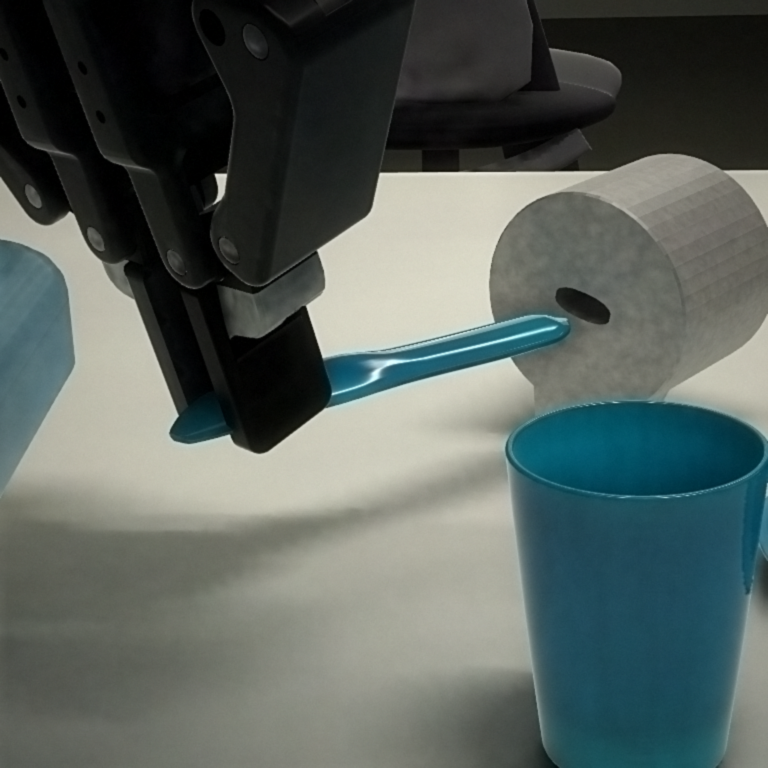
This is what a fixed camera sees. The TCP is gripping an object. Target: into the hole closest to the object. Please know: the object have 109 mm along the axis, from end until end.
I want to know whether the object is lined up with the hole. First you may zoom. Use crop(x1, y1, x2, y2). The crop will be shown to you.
crop(450, 210, 710, 470)
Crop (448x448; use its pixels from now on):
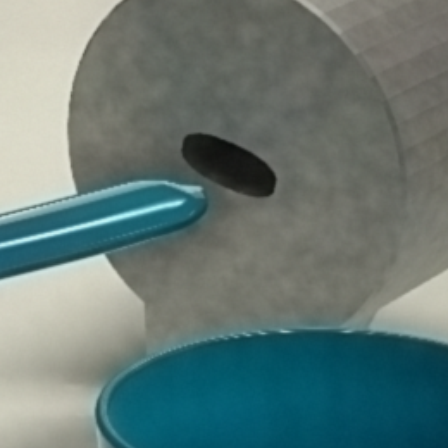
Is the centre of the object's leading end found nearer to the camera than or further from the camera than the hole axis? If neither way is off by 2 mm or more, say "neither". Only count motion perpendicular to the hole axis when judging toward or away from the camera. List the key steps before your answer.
Leading end at (198, 193), hole at (228, 165)
Gap along the axis ≈ 2.3 mm
Pushed straight in, it lands at (208, 188)
Its miss has a component of 28.5 px further from the camera
Scale that way ≈ 6.17 px/mm
Offset = 28.5 / 6.17 = 4.6 mm
Final answer: Further
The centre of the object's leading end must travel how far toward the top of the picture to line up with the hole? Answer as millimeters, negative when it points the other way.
+1.6
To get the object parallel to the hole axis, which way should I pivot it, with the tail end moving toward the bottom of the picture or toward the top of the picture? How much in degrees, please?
Down, 8 degrees
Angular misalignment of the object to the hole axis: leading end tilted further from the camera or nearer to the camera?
Nearer
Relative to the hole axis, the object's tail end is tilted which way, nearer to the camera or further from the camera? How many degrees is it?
Further, 8 degrees
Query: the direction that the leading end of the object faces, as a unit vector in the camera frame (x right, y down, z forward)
[0.76, -0.20, 0.61]
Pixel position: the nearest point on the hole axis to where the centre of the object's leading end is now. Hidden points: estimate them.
(219, 169)
